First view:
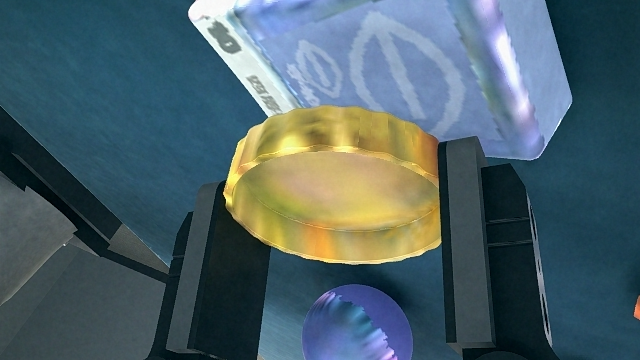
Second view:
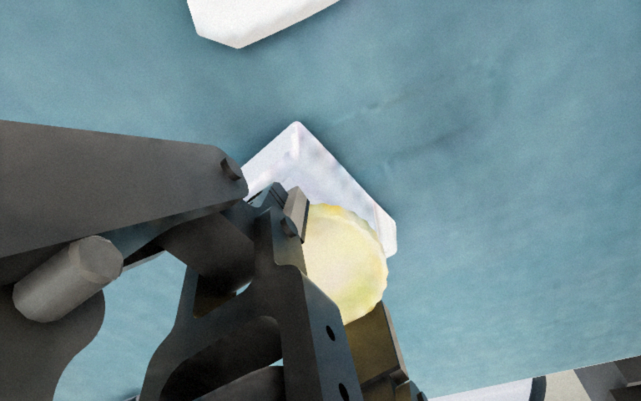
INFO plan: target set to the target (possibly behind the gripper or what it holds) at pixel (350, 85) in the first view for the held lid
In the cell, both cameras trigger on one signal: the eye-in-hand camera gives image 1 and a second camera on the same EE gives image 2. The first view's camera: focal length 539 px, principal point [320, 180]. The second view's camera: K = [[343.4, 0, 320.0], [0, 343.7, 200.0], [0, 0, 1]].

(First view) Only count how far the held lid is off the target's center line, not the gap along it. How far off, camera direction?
4.5 mm too far from the camera.

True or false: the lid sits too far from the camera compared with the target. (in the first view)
True

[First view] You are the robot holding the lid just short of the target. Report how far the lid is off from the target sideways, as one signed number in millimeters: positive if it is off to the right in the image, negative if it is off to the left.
+8.4 mm

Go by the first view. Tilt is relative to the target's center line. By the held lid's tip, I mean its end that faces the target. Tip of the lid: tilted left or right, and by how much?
Left by 18°

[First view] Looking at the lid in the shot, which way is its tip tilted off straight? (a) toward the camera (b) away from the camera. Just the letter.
b

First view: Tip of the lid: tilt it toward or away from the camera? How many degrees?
Toward, 8°
